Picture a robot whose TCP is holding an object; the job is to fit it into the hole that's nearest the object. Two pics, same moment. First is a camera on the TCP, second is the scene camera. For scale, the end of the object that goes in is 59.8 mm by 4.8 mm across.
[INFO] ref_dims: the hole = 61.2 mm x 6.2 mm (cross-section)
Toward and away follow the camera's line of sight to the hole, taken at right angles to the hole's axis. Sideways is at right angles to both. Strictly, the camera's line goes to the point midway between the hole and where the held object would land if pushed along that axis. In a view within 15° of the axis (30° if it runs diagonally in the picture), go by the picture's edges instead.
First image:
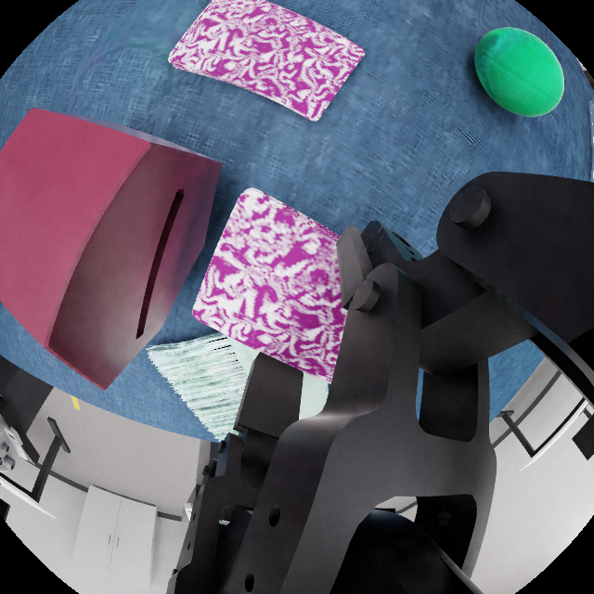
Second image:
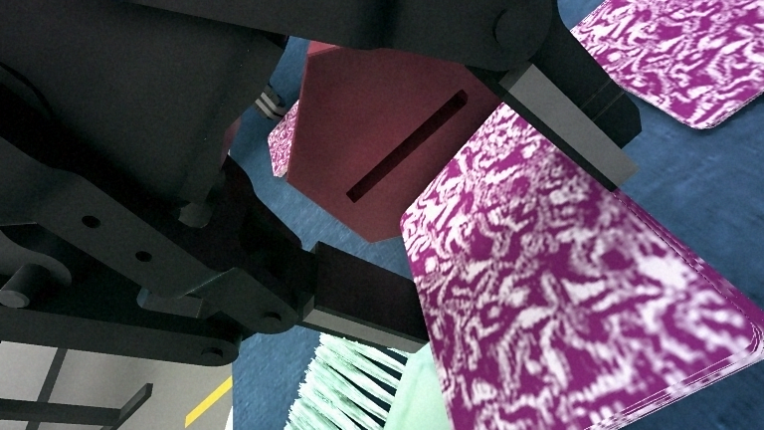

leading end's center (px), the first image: (211, 259)
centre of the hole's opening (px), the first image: (153, 273)
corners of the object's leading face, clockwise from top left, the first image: (239, 190), (244, 188), (194, 309), (189, 315)
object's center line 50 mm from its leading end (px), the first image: (332, 323)
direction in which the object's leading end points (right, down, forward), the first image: [-0.87, -0.46, -0.19]
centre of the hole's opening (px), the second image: (403, 150)
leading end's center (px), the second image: (451, 166)
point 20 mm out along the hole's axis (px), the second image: (413, 174)
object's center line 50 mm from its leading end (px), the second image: (506, 267)
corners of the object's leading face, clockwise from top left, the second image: (502, 99), (512, 106), (407, 223), (398, 218)
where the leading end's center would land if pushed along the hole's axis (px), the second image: (440, 148)
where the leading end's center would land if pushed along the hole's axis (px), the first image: (176, 240)

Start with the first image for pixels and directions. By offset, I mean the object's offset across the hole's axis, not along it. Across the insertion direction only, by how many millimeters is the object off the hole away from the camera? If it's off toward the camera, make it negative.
+4 mm

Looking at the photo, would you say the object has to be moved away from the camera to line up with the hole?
No

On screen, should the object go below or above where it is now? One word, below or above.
below

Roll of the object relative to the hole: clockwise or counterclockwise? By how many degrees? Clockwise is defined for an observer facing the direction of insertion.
counterclockwise, 12°

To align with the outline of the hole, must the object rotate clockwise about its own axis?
yes

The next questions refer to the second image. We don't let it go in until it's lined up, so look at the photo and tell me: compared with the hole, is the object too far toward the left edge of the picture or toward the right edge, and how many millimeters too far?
Toward the right edge, 13 mm

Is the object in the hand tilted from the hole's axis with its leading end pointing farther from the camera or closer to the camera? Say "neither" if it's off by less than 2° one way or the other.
closer
